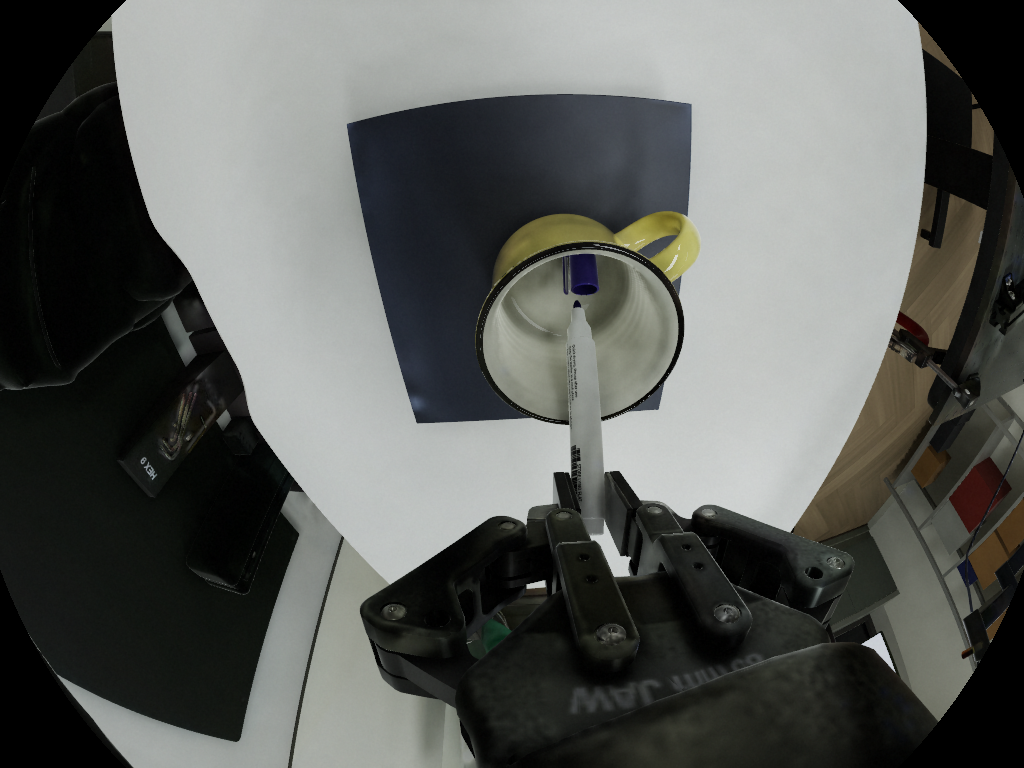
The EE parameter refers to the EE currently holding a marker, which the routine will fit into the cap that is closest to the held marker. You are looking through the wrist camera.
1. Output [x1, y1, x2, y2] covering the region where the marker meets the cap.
[510, 270, 610, 370]
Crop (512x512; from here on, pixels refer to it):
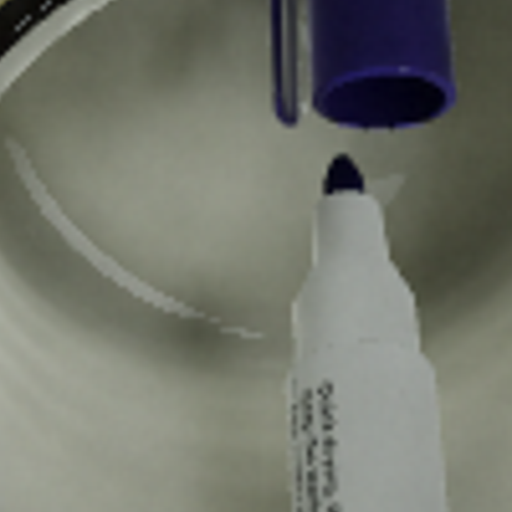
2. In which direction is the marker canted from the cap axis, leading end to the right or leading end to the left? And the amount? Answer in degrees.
2° left
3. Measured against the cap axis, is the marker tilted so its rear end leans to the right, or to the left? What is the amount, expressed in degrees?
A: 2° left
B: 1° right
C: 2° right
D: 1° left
C
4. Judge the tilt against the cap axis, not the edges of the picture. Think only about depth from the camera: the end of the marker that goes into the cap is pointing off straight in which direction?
Away from the camera
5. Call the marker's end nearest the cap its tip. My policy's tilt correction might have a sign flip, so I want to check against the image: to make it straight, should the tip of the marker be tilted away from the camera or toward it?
The tip should be tilted toward the camera.
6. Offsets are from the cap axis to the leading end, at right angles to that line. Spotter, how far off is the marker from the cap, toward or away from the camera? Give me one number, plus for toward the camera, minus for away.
-3.0 mm
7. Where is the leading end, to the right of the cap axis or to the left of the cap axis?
left
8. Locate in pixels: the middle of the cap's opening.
(384, 101)
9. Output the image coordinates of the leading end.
(341, 156)
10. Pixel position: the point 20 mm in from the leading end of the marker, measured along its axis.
(354, 310)
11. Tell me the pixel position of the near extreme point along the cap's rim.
(383, 74)
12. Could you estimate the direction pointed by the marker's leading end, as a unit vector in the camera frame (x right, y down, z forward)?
[0.03, -0.90, 0.44]
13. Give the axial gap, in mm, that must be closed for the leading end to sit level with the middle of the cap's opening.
4.9 mm
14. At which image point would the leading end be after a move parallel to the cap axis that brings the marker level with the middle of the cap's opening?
(338, 115)
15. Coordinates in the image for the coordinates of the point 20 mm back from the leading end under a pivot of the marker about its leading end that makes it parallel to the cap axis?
(351, 332)
